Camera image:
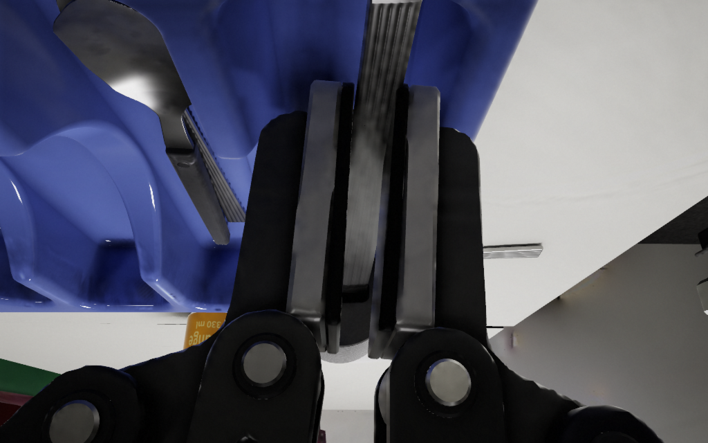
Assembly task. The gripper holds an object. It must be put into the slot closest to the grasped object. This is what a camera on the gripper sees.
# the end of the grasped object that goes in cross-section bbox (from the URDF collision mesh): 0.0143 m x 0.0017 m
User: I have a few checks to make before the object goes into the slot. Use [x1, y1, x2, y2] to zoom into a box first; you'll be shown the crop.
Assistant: [290, 220, 420, 350]
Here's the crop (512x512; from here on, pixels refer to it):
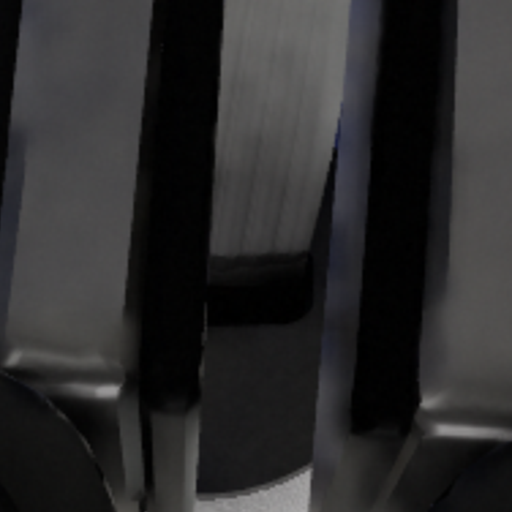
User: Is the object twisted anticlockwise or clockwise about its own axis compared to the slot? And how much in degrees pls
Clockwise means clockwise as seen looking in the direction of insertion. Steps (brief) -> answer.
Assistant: Across its leading end, its midline runs from [140, 273] to [306, 256]
Matched to the slot, that would run from [140, 263] to [307, 266]
So it's rolled about 7° anticlockwise
Answer: anticlockwise, 7 deg
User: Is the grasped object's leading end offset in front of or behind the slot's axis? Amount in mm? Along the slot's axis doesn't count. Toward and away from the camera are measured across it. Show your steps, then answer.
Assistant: Leading end at [223, 265], slot at [201, 288]
Gap along the axis ≈ 1.2 mm
Pushed straight in, it lands at [223, 269]
Its miss has a component of 20.1 px away from the viewer
Scale that way ≈ 11.31 px/mm
Offset = 20.1 / 11.31 = 1.8 mm
Answer: behind, 1.8 mm
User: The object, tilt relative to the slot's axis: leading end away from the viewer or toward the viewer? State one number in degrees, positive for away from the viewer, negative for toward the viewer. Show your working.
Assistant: If it were straight, the object would be seen about 17° from end-on
It's seen about 18° from end-on
Its tail end leans 18 - 17 = 1° away from the viewer, so its leading end points toward the viewer
Answer: -1
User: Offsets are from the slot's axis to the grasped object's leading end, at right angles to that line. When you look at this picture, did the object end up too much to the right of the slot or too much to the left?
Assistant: right
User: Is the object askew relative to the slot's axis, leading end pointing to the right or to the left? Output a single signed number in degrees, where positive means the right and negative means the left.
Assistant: -1
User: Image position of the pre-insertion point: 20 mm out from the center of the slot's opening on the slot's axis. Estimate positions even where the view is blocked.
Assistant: [205, 212]
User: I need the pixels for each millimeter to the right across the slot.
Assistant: 11.7
